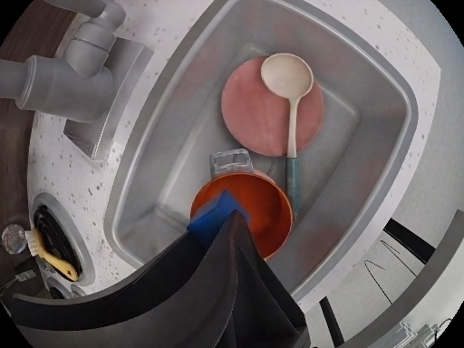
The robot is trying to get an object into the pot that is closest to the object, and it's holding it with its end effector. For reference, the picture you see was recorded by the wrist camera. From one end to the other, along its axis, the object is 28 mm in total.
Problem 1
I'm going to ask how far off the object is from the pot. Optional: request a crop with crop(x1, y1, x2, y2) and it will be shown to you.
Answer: crop(100, 80, 300, 280)
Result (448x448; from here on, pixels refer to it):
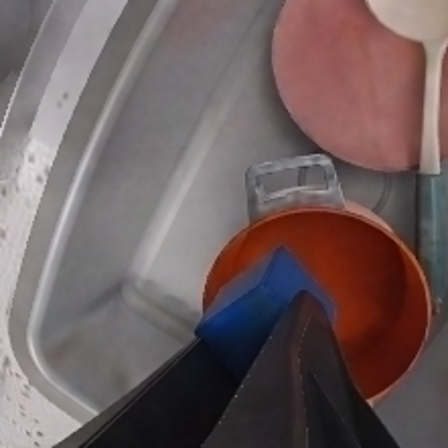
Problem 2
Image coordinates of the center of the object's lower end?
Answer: (278, 296)
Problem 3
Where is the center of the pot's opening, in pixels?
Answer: (315, 322)
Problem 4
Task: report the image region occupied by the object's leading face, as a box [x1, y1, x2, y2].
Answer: [220, 241, 339, 343]
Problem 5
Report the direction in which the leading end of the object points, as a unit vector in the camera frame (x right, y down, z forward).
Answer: [0.15, -0.31, 0.94]
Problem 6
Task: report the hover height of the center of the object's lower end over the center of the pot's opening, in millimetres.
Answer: 9
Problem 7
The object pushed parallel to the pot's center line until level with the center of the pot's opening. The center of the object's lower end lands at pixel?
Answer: (281, 286)
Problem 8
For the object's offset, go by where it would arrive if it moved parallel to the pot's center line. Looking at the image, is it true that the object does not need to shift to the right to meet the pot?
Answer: No
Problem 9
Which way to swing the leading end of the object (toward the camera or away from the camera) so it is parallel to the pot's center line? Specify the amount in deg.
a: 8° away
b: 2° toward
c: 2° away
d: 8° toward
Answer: a
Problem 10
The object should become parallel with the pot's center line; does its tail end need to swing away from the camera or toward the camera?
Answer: Toward
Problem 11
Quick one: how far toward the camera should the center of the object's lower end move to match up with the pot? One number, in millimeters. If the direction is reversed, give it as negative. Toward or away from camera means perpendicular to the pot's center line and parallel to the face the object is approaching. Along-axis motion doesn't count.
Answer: -11
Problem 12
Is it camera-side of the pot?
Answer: Yes.
